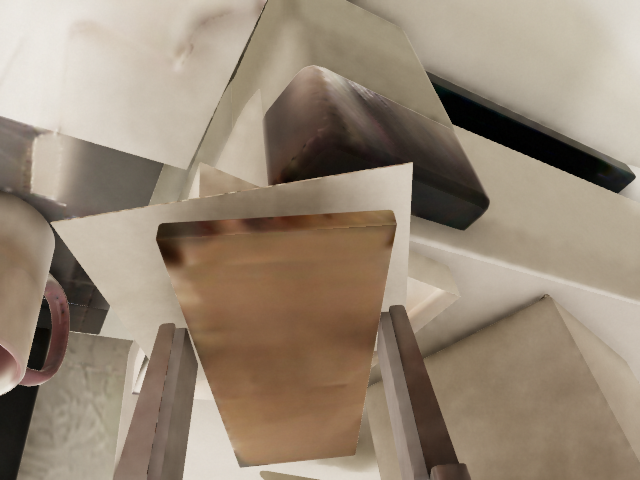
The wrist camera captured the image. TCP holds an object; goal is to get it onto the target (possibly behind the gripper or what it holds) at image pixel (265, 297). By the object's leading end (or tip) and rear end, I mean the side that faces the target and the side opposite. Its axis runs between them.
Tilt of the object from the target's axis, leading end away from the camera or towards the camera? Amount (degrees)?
1 deg away

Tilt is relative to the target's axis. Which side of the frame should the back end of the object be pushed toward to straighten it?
Right

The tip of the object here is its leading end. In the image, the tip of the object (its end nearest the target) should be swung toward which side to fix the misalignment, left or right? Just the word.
left

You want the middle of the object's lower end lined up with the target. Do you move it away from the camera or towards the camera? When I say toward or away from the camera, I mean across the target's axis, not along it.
Towards

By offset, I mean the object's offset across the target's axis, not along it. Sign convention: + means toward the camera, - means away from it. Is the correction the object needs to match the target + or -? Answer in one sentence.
The correction is +.

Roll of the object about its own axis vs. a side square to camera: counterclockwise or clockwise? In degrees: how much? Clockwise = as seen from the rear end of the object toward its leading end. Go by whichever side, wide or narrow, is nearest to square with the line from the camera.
2 deg counterclockwise

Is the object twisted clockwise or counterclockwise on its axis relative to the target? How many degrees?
5 deg clockwise

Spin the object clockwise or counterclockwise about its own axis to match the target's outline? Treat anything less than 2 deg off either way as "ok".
Counterclockwise
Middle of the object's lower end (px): (292, 368)
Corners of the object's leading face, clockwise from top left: (157, 221), (392, 207), (362, 445), (237, 455)
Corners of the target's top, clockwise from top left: (48, 222), (413, 162), (404, 345), (167, 386)
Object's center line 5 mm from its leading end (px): (292, 382)
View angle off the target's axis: 54 deg
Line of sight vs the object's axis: 61 deg
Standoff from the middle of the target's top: 24.0 mm
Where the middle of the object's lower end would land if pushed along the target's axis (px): (285, 307)
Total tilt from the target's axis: 4 deg
